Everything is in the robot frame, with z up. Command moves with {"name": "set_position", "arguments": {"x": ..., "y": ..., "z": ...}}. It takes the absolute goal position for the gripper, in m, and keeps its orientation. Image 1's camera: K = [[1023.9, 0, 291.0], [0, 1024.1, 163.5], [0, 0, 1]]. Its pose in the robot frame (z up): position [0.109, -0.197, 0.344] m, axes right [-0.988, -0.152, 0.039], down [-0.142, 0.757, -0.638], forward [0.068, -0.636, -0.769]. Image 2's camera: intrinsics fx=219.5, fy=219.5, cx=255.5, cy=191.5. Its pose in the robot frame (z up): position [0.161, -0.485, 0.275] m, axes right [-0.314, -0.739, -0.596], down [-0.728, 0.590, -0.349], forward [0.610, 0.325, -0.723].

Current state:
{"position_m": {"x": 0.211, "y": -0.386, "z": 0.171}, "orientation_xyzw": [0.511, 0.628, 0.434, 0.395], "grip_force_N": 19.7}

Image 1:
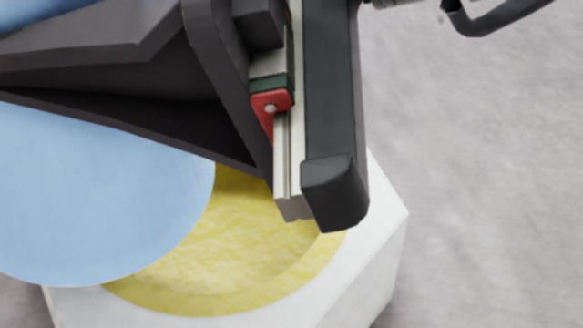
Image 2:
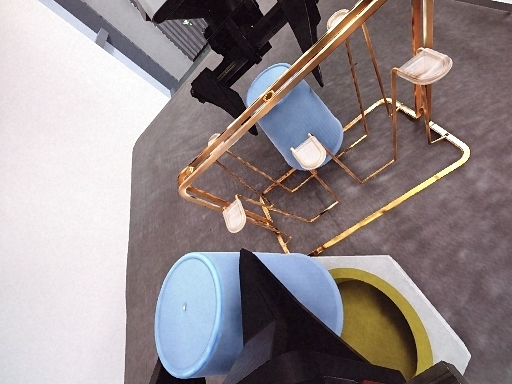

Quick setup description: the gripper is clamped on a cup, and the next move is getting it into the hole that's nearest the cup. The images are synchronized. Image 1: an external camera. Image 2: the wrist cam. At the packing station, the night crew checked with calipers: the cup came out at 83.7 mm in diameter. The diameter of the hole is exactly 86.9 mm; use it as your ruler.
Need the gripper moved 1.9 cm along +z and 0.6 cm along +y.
{"name": "set_position", "arguments": {"x": 0.211, "y": -0.380, "z": 0.190}}
